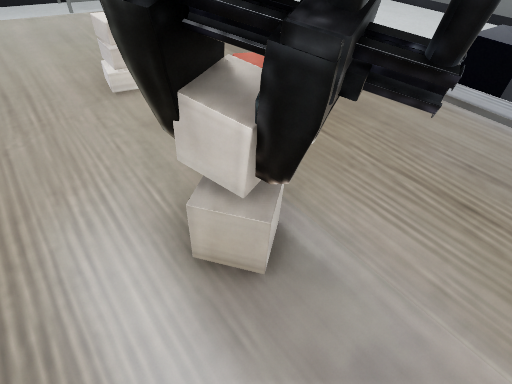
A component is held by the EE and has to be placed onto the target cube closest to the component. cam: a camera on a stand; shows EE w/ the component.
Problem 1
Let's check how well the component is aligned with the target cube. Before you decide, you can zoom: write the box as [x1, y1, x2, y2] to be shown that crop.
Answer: [80, 10, 330, 260]
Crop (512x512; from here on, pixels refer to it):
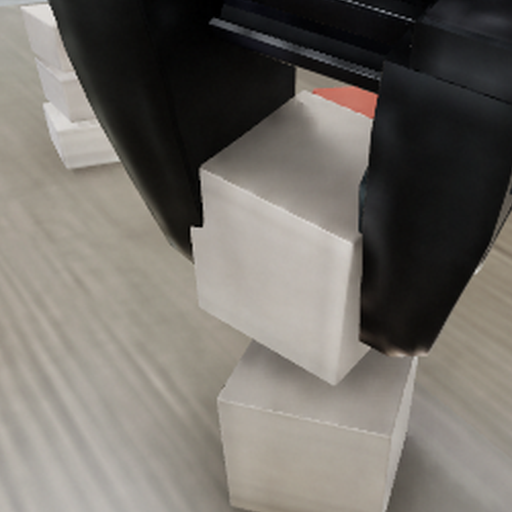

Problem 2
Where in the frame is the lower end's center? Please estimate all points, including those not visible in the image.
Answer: (314, 300)

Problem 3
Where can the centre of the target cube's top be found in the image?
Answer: (327, 359)

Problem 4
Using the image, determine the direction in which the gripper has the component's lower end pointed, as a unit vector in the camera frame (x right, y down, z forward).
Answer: [-0.11, 0.65, 0.75]

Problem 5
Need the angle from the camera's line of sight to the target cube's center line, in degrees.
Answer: 49 degrees

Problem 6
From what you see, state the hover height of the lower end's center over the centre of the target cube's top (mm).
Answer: 4.9 mm

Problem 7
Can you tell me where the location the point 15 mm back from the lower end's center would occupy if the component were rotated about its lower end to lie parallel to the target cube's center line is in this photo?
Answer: (315, 224)

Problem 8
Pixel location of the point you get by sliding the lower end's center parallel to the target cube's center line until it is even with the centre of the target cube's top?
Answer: (314, 322)

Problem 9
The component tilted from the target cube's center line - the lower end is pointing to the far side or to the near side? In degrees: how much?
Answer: far side, 7 degrees

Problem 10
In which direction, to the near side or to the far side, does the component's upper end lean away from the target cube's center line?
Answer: near side

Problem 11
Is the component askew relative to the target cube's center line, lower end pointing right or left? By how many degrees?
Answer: left, 3 degrees

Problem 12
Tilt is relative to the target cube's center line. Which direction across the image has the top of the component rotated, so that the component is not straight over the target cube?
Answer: Right

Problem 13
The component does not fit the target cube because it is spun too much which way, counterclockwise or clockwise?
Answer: clockwise

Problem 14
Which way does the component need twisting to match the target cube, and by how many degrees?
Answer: Counterclockwise, 19°

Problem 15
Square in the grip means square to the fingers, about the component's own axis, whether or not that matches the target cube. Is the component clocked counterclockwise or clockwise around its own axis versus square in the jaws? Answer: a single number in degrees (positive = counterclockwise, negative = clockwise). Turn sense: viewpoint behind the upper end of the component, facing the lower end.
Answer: -7

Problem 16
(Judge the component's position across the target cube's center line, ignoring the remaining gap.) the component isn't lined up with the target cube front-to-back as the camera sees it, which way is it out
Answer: back, away from the camera

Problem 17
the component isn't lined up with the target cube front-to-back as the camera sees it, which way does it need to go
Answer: forward, toward the camera

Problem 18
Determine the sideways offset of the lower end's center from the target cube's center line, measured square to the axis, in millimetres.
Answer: 10.6 mm

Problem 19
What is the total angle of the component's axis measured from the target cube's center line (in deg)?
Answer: 8 degrees
